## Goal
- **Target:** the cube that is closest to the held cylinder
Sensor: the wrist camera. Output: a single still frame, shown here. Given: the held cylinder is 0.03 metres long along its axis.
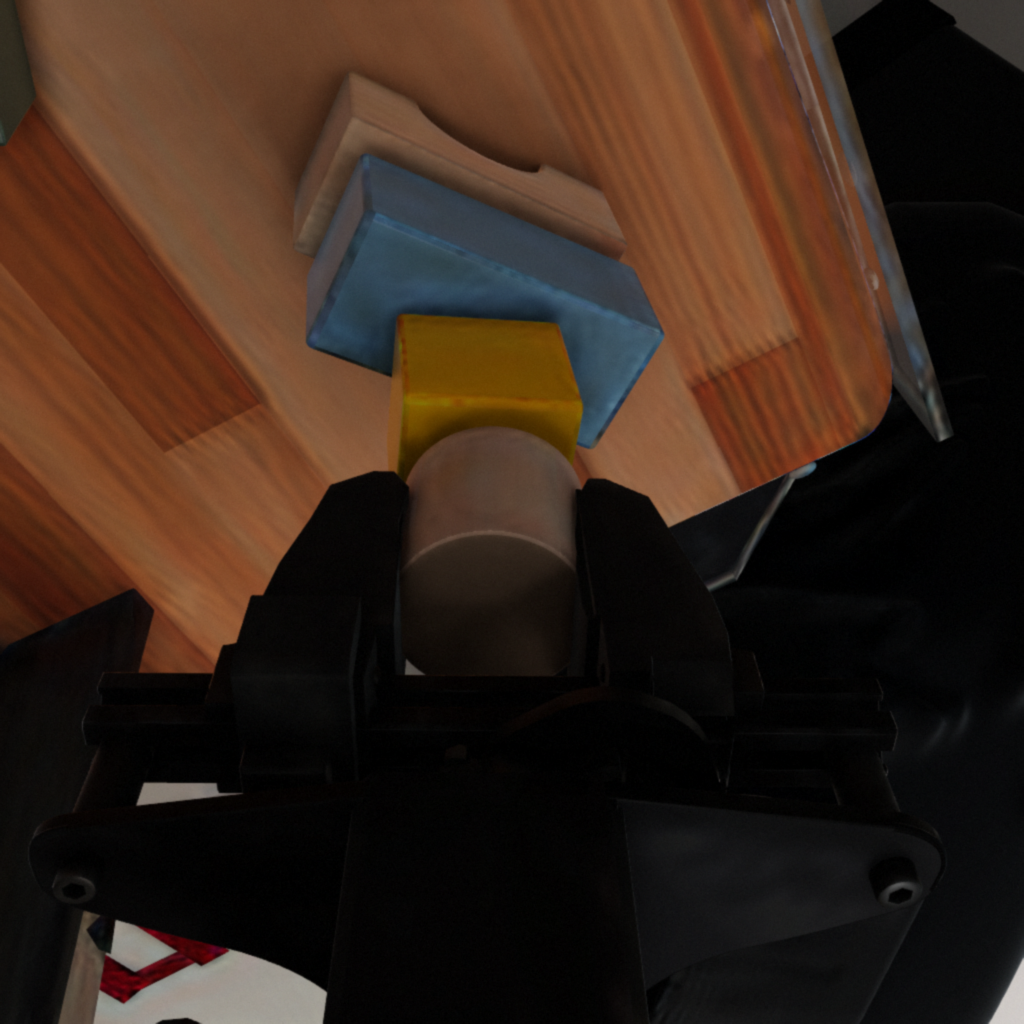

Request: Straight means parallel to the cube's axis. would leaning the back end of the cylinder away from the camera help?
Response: yes
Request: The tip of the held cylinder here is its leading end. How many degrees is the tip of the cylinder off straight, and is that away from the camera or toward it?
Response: 5°, away from the camera
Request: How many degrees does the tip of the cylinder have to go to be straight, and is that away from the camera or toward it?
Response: 5°, toward the camera
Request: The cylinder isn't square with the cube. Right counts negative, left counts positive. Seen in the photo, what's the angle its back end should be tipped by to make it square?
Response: -6°
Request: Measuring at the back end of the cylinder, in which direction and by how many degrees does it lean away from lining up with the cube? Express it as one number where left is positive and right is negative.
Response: +6°
